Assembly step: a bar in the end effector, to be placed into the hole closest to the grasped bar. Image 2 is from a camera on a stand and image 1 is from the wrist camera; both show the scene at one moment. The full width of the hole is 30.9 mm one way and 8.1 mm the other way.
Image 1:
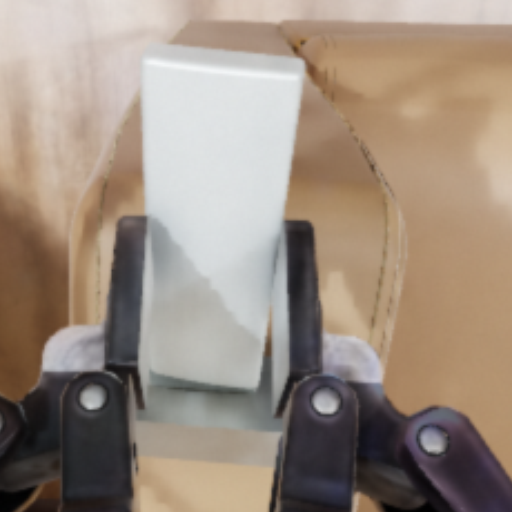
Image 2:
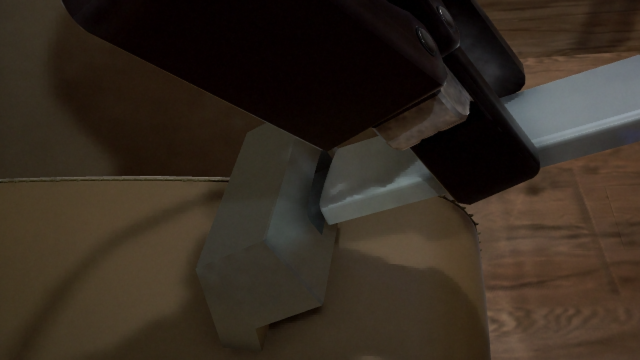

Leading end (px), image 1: (204,374)
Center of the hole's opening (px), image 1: (201,379)
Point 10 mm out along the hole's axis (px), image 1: (202,360)
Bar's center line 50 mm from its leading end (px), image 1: (212,230)
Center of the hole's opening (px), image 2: (321,187)
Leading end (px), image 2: (331,183)
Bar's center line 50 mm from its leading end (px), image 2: (512,130)
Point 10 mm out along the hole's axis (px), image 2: (352,174)
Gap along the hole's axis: 3.6 mm
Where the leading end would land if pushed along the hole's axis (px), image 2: (320,187)
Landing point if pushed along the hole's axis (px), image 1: (204,381)

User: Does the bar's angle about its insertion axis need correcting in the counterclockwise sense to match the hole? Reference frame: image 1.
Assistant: Yes.

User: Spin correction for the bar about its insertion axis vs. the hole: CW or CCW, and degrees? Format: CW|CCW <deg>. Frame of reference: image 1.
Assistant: CCW 6

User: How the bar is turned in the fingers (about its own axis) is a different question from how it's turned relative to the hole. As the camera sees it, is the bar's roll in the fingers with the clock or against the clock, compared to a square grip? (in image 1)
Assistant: with the clock

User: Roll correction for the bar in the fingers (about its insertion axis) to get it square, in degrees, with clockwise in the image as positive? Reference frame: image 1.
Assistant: -9°

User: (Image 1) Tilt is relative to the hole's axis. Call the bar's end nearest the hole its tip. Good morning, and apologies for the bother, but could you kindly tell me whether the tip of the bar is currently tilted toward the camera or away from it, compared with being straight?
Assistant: Toward

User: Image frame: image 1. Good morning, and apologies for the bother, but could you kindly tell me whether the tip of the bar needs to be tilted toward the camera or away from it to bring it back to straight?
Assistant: Away

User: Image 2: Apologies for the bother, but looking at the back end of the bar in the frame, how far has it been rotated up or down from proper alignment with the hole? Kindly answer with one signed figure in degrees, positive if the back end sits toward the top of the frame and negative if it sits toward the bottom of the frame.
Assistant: -7°
